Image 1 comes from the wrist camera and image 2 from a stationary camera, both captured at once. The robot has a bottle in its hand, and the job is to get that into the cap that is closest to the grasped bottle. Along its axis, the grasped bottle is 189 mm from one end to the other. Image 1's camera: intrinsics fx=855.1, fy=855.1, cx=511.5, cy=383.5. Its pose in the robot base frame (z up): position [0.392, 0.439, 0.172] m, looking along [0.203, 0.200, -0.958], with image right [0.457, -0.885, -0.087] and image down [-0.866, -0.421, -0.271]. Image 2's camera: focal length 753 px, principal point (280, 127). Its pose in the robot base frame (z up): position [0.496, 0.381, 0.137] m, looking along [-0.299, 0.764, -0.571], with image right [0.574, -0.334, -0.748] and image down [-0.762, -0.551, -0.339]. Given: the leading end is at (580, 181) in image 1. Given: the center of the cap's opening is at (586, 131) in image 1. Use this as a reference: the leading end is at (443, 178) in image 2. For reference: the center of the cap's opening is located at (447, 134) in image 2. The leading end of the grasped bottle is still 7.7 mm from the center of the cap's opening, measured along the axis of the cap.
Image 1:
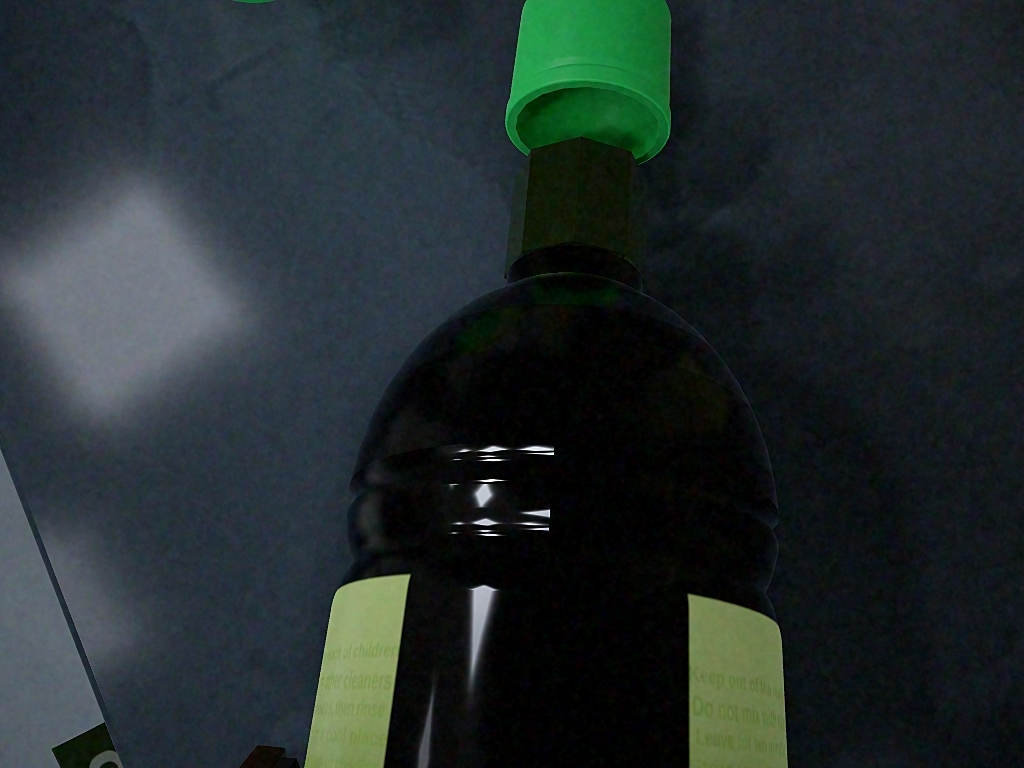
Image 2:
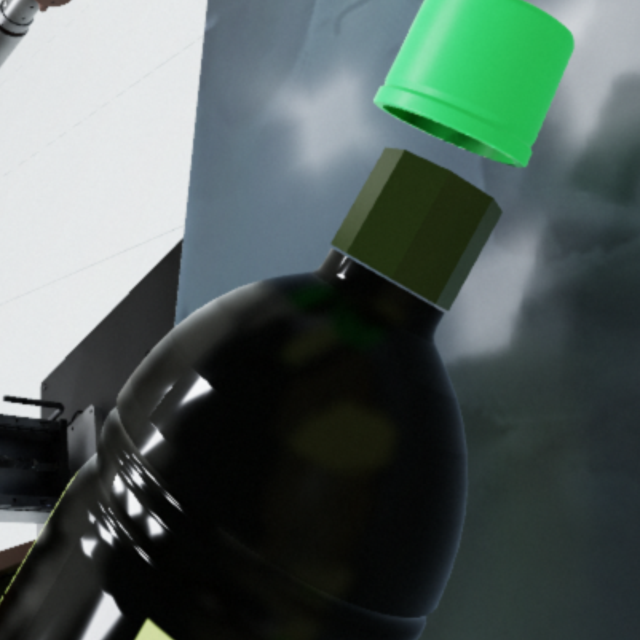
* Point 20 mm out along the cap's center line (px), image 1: (578, 229)
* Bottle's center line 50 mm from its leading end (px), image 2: (314, 414)
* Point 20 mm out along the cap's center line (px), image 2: (402, 231)
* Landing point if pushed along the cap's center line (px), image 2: (460, 142)
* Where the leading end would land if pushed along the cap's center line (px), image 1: (583, 144)
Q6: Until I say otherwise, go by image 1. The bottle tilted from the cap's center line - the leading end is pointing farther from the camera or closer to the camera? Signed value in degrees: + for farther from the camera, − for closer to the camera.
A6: 7
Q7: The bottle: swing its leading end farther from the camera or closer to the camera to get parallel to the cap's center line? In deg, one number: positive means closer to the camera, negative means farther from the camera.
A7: 7
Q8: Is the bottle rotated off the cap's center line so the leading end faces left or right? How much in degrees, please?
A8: Left, 1 deg
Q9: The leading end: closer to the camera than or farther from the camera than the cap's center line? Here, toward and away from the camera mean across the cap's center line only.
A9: Farther
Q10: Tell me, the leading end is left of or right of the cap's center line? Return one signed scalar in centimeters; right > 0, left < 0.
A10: 0.0
